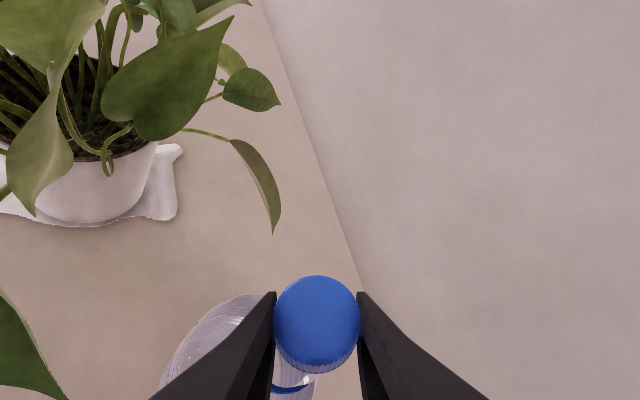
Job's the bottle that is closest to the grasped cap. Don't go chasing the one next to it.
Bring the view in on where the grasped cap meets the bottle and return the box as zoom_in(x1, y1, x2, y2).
zoom_in(210, 230, 380, 400)
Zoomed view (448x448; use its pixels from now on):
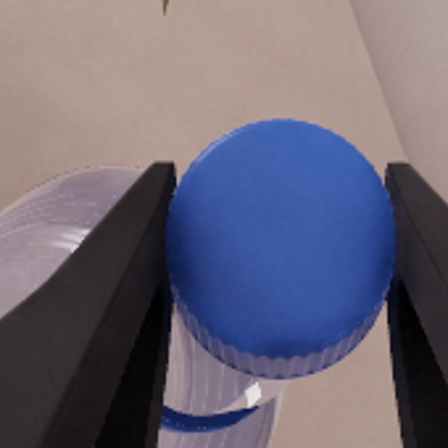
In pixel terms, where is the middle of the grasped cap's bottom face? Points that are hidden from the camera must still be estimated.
[279, 254]
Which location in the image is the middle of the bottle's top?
[235, 300]
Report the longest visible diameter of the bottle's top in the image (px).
204
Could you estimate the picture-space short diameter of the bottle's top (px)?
168
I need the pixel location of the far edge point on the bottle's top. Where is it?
[309, 266]
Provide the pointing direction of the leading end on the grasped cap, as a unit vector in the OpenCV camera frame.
[-0.03, 0.60, 0.80]
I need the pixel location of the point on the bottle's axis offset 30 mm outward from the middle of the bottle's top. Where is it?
[348, 253]
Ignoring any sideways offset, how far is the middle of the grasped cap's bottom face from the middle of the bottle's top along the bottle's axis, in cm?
0.9 cm
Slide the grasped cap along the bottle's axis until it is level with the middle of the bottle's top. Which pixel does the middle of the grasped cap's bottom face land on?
[251, 267]
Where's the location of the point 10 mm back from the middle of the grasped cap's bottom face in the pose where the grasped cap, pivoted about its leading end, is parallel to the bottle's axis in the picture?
[316, 236]
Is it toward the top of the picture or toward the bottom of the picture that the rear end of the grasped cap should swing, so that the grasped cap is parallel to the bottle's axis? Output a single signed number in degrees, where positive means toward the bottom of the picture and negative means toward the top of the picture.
12.2
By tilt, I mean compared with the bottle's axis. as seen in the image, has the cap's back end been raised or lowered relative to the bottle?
it's been raised.
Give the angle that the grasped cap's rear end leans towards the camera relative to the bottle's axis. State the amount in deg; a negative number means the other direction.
23.2
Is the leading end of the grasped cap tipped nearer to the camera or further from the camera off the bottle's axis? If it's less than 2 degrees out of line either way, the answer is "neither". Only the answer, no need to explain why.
Further
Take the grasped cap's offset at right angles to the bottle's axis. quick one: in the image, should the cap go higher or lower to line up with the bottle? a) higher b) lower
b
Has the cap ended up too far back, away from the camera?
Yes
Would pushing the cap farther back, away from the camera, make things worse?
Yes
